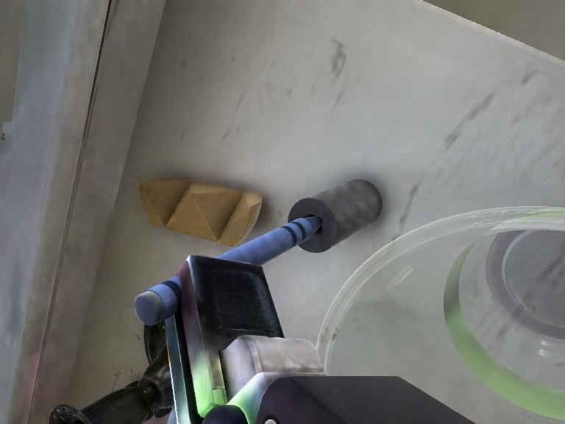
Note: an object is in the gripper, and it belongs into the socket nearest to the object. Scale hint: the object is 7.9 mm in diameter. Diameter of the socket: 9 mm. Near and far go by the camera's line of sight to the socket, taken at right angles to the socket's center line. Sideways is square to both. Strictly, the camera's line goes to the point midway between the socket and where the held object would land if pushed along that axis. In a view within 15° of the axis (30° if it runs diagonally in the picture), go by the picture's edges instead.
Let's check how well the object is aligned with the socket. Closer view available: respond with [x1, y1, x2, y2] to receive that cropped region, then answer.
[280, 160, 380, 260]
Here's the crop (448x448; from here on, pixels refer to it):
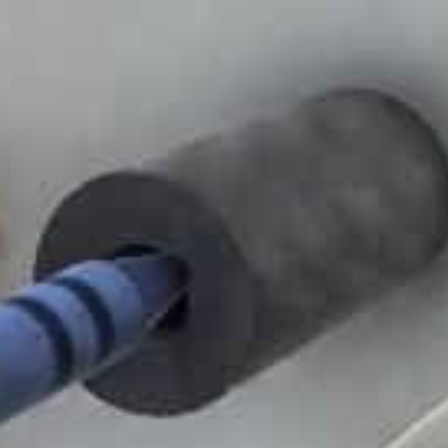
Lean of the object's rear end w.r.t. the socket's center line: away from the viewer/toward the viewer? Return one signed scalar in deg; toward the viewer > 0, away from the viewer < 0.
-1
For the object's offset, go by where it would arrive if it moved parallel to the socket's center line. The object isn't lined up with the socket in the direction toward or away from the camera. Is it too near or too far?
Too near
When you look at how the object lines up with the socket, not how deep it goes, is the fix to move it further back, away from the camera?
Yes
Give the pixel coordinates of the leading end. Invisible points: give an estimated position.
[174, 272]
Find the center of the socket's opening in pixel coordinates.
[140, 296]
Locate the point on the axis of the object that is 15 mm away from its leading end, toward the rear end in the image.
[82, 319]
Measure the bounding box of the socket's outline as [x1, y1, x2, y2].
[94, 243, 188, 348]
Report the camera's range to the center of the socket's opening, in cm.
17.8 cm
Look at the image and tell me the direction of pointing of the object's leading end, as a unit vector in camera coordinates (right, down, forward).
[0.53, -0.22, 0.82]
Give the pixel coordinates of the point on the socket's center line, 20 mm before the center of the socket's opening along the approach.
[16, 356]
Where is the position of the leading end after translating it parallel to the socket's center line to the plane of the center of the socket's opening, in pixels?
[186, 266]
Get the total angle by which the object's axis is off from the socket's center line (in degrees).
1
